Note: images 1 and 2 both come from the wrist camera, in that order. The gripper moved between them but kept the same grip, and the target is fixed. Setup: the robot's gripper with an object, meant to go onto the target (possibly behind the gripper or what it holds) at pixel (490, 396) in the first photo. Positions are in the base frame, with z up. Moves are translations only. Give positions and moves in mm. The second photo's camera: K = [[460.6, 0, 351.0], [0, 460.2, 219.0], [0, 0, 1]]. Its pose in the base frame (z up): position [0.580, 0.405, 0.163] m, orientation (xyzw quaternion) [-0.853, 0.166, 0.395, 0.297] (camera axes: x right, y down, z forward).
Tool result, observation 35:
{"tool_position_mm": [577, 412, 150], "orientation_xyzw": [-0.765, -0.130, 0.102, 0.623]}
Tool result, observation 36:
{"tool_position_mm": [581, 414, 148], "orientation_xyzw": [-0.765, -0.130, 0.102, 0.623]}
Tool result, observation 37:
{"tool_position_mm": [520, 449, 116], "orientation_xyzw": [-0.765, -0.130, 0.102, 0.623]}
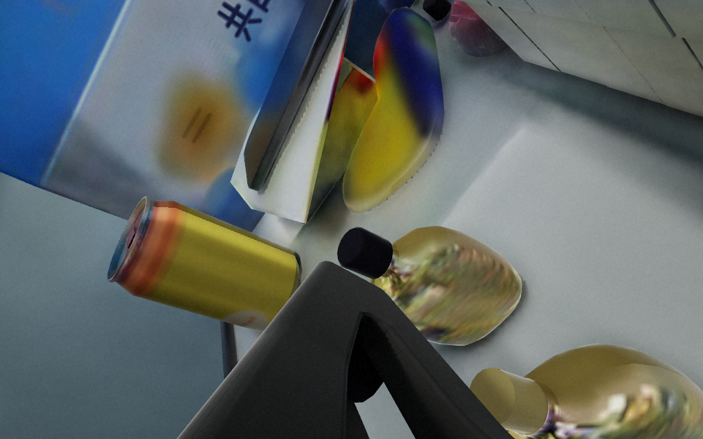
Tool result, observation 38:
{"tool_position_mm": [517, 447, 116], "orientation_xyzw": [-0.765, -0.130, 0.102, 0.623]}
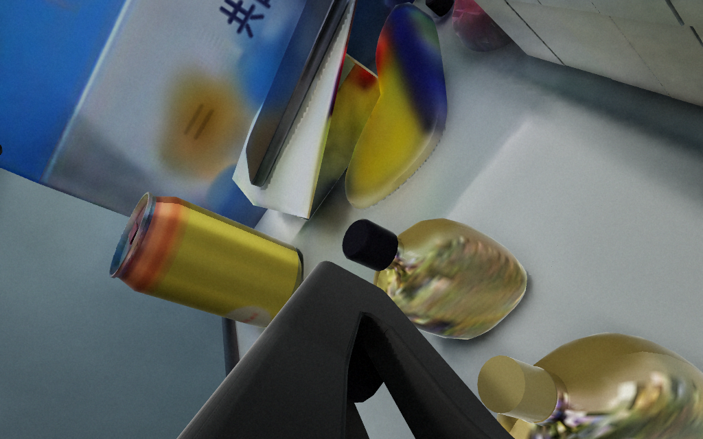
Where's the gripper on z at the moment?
116

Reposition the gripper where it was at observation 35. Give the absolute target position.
[577, 412, 150]

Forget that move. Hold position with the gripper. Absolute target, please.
[517, 447, 116]
